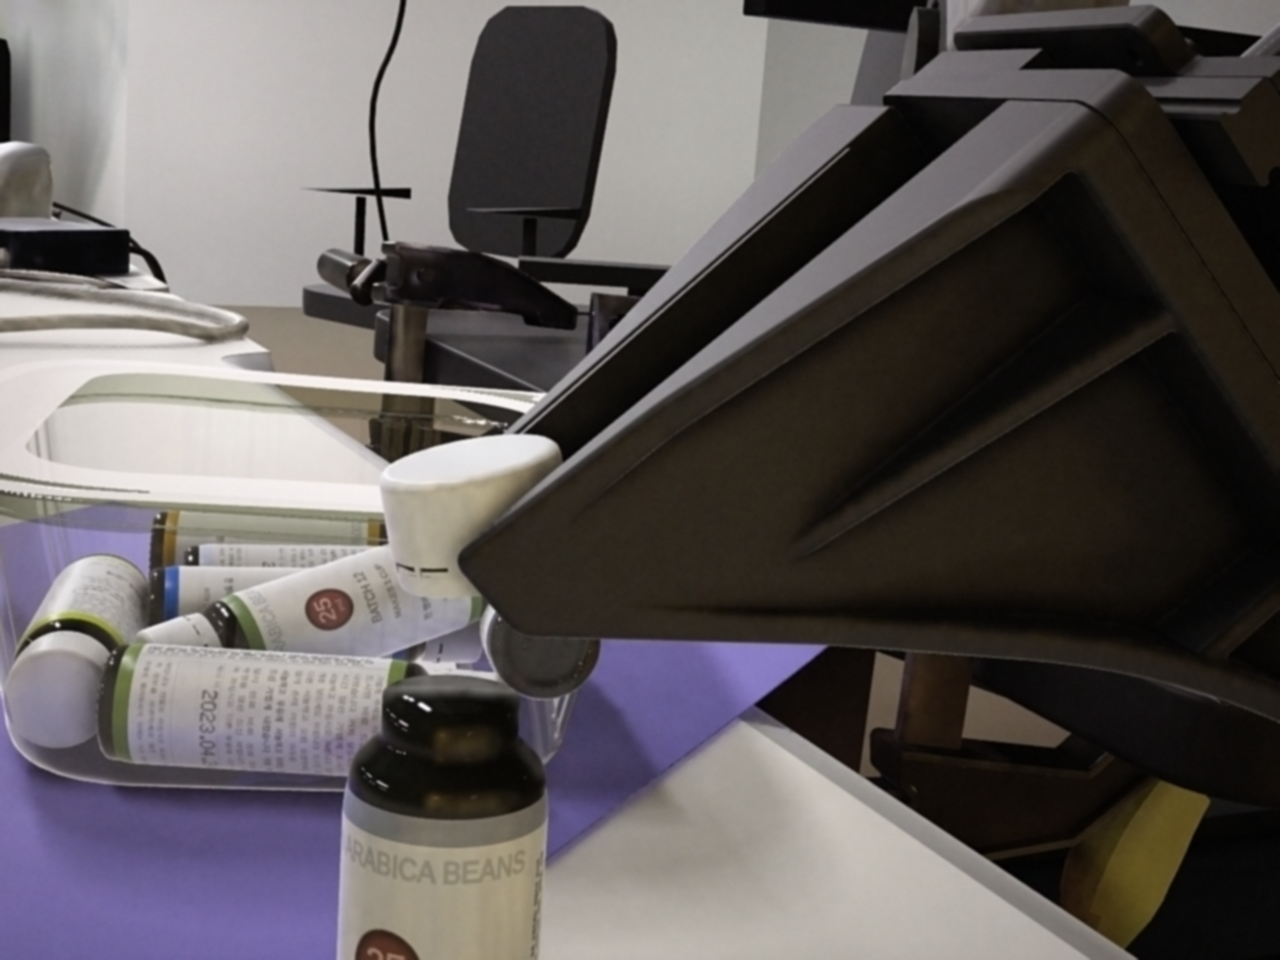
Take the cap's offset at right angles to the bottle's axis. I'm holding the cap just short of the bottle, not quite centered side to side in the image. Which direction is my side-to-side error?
Rightward.
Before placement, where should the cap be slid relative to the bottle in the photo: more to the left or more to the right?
It should be slid more to the left.
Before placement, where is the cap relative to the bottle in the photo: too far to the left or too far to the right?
It's too far to the right.
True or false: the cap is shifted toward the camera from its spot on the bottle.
False
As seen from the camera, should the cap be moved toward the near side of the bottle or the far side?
near
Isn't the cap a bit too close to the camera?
No
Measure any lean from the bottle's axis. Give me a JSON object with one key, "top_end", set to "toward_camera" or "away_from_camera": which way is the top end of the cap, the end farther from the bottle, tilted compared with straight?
{"top_end": "toward_camera"}
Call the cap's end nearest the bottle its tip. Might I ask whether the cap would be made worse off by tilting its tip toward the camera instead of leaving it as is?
No
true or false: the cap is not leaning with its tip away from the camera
false
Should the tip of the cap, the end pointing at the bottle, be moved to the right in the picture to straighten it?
No
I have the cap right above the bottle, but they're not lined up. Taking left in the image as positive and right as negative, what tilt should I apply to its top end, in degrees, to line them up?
-13°
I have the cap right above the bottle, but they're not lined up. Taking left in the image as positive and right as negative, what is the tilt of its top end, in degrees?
13°
